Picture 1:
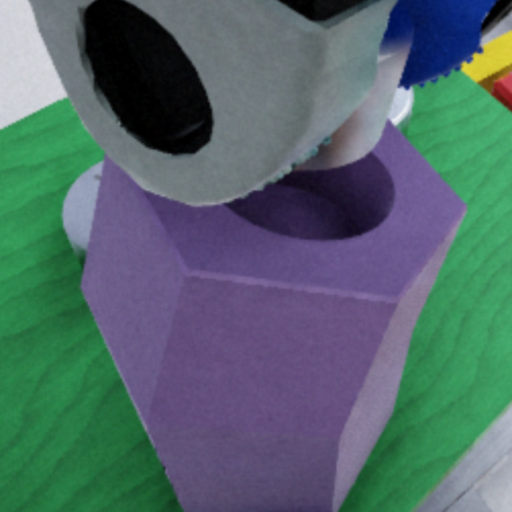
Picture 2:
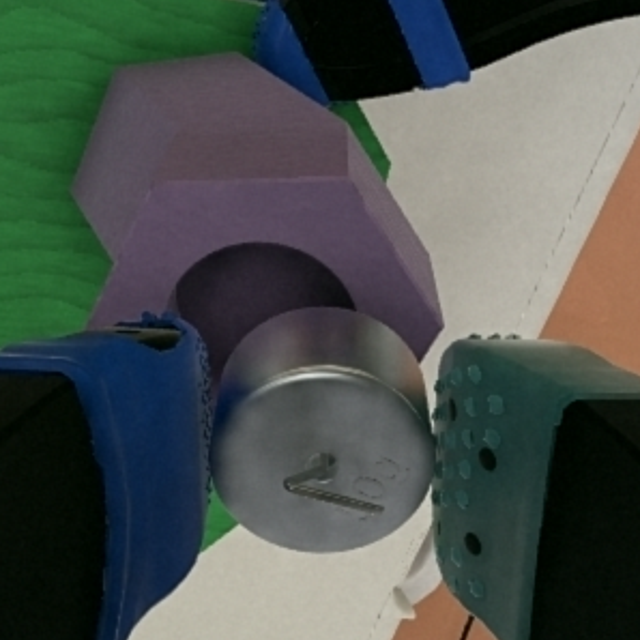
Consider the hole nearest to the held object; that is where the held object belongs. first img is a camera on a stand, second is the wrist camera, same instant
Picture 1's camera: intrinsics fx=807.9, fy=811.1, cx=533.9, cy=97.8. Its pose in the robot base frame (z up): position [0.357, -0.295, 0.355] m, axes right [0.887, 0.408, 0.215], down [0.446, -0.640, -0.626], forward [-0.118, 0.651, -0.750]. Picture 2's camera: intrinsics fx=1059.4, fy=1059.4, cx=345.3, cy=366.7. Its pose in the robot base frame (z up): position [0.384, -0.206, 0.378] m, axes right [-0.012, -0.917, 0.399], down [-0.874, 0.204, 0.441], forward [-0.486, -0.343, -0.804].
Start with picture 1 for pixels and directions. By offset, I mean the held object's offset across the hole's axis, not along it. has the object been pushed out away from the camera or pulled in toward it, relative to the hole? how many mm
pulled in toward the camera, 6 mm
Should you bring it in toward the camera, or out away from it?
Out away from it
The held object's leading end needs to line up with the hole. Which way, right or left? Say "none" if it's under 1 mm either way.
right
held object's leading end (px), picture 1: [278, 108]
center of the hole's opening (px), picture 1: [303, 174]
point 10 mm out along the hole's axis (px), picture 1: [323, 113]
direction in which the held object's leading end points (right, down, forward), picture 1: [-0.35, 0.82, 0.44]
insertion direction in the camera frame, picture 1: [-0.38, 0.82, 0.44]
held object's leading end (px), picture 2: [322, 396]
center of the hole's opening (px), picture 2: [261, 334]
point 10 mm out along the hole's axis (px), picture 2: [256, 370]
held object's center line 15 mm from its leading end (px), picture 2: [322, 468]
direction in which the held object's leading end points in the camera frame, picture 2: [-0.02, -0.49, 0.87]
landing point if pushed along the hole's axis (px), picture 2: [323, 347]
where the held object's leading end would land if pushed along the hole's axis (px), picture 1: [253, 193]
